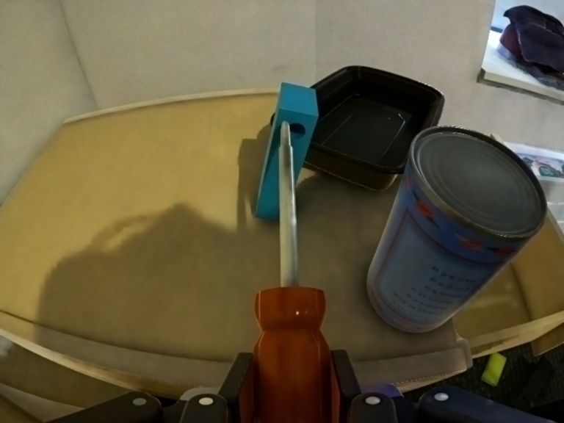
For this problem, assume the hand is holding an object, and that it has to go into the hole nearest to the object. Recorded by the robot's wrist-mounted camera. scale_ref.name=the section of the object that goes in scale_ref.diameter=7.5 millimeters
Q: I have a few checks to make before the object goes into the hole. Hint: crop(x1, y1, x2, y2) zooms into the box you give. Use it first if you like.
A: crop(260, 70, 360, 170)
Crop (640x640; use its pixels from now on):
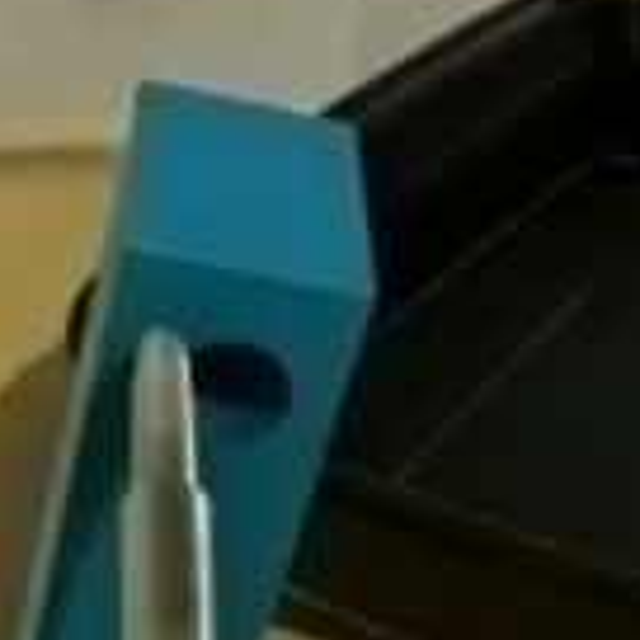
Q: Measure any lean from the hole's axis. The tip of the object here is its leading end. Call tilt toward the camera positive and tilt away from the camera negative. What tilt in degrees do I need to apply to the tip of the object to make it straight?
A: -11.9°
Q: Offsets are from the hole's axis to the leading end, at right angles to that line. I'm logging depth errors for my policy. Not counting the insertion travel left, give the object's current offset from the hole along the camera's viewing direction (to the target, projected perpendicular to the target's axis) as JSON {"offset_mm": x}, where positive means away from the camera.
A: {"offset_mm": -9.3}
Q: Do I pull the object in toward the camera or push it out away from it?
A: Push it out away from the camera, 9.3 mm.
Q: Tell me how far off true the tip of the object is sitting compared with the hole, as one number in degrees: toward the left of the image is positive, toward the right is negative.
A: 3.5°
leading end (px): (159, 329)
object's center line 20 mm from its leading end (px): (164, 488)
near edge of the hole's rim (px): (233, 342)
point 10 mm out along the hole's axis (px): (230, 452)
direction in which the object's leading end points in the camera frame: [-0.02, -0.87, 0.49]
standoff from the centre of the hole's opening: 3.8 mm
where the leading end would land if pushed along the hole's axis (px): (160, 309)
